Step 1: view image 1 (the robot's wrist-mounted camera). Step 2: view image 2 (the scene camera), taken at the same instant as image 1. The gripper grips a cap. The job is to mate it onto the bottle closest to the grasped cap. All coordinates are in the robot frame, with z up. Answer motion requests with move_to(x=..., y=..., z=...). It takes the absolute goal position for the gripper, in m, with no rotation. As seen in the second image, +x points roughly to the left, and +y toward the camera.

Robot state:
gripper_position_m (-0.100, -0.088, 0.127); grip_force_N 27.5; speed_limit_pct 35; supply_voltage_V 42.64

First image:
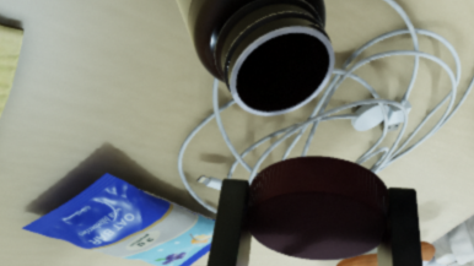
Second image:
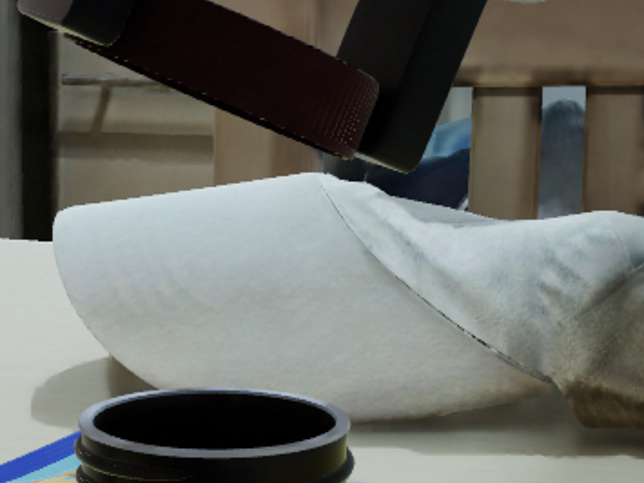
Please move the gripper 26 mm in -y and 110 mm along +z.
move_to(x=-0.100, y=-0.114, z=0.237)

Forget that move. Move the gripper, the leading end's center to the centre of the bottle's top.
move_to(x=-0.100, y=-0.076, z=0.087)
